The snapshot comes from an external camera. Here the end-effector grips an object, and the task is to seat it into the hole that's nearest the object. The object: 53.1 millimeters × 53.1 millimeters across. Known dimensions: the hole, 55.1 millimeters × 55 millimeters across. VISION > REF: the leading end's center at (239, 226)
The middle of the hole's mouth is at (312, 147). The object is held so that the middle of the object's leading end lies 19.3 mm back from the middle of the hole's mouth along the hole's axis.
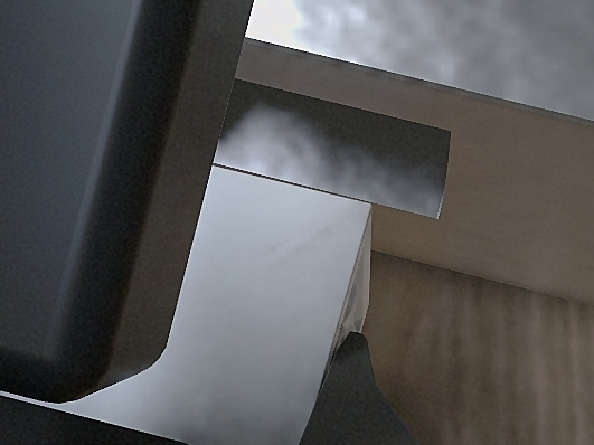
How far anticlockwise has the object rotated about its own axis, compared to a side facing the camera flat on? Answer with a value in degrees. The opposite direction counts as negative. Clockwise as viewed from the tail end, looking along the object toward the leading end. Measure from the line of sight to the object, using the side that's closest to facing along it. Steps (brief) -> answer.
Across its leading end, its midline runs from (110, 194) to (371, 257)
Square to the camera, that would run from (107, 183) to (367, 267)
So it's rolled about 12° anticlockwise
Answer: 12
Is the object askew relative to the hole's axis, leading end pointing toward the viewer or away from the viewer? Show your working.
If it were straight, the object would be seen about 77° from end-on
It's seen about 70° from end-on
Its tail end leans 77 - 70 = 7° toward the viewer, so its leading end points away from the viewer
Answer: away
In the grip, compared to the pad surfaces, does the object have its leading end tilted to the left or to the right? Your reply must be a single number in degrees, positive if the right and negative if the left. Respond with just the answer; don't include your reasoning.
0
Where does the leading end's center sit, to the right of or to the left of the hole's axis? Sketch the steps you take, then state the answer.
Leading end at (239, 226), hole at (312, 147)
Gap along the axis ≈ 19.3 mm
Pushed straight in, it lands at (268, 136)
Its miss has a component of 45.4 px to the left
Scale that way ≈ 5.01 px/mm
Offset = 45.4 / 5.01 = 9.1 mm
Answer: left
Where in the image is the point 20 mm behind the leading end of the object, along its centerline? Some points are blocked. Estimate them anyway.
(207, 321)
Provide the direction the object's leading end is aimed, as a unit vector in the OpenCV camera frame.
[0.23, -0.87, 0.44]
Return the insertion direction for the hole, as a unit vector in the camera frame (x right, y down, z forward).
[0.25, -0.91, 0.34]
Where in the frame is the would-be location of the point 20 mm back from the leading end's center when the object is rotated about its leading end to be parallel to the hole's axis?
(208, 324)
